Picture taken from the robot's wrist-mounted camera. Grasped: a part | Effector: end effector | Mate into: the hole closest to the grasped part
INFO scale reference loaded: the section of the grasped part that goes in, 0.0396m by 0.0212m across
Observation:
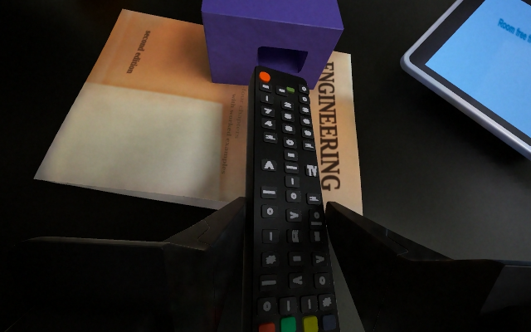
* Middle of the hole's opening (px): (280, 60)
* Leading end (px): (276, 80)
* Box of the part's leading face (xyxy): [251, 63, 304, 93]
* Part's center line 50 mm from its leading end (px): (279, 143)
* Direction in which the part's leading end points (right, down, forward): [-0.02, -0.94, 0.35]
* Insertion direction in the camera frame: [-0.02, -0.93, 0.37]
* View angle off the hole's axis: 41°
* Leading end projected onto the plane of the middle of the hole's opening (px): (274, 47)
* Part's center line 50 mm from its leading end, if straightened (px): (280, 143)
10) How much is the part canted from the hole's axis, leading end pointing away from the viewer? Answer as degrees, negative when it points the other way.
-1
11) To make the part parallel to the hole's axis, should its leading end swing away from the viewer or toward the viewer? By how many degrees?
Away, 1°
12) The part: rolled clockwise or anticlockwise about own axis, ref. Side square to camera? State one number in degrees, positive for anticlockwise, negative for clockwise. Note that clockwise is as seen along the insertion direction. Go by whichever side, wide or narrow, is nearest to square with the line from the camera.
-26
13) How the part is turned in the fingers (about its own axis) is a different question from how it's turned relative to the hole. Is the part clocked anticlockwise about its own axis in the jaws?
No
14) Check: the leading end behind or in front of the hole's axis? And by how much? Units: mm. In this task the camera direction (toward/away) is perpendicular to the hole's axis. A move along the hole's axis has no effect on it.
In front, 12.8 mm
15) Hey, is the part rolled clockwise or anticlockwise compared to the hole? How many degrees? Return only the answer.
Clockwise, 13°
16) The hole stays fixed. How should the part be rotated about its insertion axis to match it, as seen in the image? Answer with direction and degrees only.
counterclockwise 13 degrees
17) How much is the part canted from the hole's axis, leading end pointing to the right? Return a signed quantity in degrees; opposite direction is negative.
1
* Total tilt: 1°
